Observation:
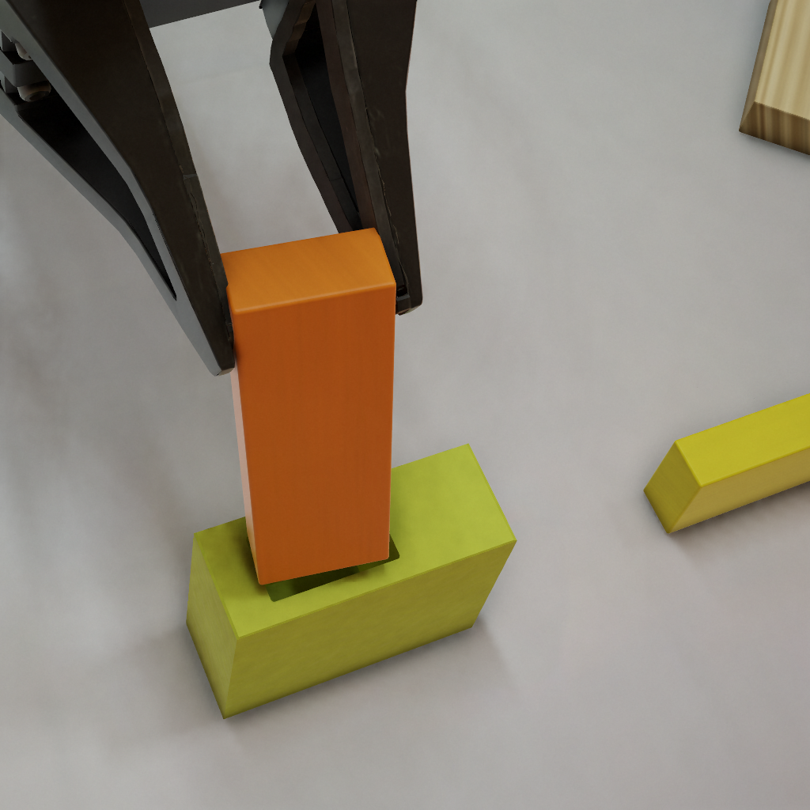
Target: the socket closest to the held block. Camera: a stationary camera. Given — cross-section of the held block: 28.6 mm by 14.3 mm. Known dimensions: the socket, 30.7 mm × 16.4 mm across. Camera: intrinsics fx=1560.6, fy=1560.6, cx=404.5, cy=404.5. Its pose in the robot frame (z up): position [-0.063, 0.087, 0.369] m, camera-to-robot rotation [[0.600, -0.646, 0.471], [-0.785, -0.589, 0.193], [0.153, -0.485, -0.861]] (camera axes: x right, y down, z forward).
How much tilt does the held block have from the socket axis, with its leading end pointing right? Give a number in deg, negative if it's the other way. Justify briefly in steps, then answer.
Leading end at (317, 545)
50 mm back along its center line: (312, 405)
If it were straight, that would be at (345, 438)
The difference has a component of 40.7 px left
At about 5.25 px/mm, that's 40.7 / 5.25 = 7.8 mm
Its upper end leans asin(7.8 / 50) = 9° that way, so its leading end points right
Answer: 9

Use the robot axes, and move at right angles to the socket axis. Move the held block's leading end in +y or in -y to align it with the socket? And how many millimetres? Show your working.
Move right ≈ 1.2 mm, along [0.43, -0.90, 0.00]
Move away from the camera ≈ 2.2 mm, along [0.90, 0.43, 0.00]
y: 1.2 × -0.9 + 2.2 × 0.43 = -0.1 mm
Answer: 0.1 mm -y

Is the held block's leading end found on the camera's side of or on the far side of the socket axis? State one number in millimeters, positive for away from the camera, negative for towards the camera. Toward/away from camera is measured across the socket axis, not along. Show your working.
Leading end at (317, 545), socket at (323, 547)
Gap along the axis ≈ 5.0 mm
Pushed straight in, it lands at (315, 554)
Its miss has a component of 9.1 px towards the camera
Scale that way ≈ 4.15 px/mm
Offset = 9.1 / 4.15 = 2.2 mm
Answer: -2.2

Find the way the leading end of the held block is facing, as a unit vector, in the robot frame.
[-0.03, -0.19, -0.98]

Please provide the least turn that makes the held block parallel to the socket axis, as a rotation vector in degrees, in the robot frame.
[11, -2, 0]

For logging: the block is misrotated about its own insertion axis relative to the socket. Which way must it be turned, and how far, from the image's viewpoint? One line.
counterclockwise 10 degrees

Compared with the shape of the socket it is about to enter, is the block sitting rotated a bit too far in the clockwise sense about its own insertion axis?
Yes

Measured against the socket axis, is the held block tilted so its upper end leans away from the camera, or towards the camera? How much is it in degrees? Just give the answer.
7° away

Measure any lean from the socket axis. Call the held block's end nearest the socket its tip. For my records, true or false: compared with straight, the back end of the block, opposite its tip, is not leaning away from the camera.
False

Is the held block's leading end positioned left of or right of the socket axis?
Left
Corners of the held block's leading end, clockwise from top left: (246, 531), (373, 506), (389, 559), (259, 586)
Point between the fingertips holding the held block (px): (315, 332)
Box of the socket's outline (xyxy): [244, 494, 401, 602]
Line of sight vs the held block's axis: 32°
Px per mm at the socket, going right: 4.5
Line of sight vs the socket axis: 25°
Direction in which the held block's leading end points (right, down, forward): [-0.02, 0.61, 0.79]
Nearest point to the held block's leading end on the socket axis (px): (325, 538)
